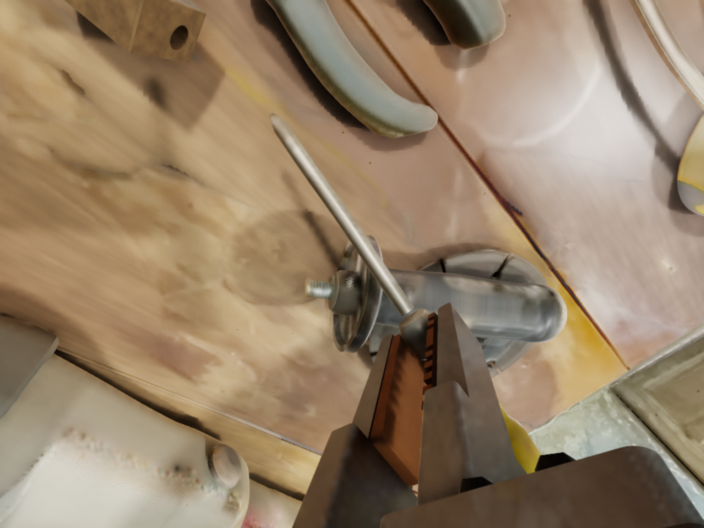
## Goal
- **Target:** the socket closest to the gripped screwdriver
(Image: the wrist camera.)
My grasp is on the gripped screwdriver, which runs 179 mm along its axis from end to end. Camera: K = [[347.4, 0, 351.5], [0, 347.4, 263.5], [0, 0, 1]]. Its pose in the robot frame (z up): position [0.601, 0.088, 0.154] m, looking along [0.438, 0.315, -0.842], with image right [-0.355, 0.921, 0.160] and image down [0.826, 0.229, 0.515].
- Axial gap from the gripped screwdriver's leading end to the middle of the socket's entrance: 32.9 mm
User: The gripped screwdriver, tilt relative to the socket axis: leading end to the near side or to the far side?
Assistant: Far side
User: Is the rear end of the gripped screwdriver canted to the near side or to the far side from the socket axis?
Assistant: Near side
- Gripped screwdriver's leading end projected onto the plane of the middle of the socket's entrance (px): (183, 41)
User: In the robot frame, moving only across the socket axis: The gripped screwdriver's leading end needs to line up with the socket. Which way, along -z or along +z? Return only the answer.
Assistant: +z
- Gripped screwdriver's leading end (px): (271, 113)
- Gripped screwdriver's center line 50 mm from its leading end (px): (366, 254)
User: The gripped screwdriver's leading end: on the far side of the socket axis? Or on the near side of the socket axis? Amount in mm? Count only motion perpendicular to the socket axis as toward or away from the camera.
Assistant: Far side, 2.1 mm
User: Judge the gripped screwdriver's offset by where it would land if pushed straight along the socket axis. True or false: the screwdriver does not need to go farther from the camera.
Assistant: True
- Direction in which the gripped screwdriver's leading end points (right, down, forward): [-0.56, -0.83, 0.00]
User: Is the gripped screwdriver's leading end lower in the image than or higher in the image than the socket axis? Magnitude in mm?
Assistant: 0.0 mm
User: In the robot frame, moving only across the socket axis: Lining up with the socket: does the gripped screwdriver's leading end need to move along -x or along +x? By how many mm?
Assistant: -x, 0.6 mm
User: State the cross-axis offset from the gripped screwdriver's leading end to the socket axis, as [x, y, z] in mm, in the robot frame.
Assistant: [-0.6, -0.8, 1.9]
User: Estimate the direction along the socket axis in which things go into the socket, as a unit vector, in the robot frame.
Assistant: [-0.26, -0.87, -0.43]
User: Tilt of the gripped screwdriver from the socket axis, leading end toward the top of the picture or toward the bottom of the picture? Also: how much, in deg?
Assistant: Up, 16 deg
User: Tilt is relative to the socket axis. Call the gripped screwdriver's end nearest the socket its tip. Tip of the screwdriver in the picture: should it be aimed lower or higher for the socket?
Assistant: lower
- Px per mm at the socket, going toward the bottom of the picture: 3.6
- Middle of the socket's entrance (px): (179, 37)
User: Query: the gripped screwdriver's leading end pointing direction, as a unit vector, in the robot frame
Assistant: [-0.49, -0.71, -0.51]
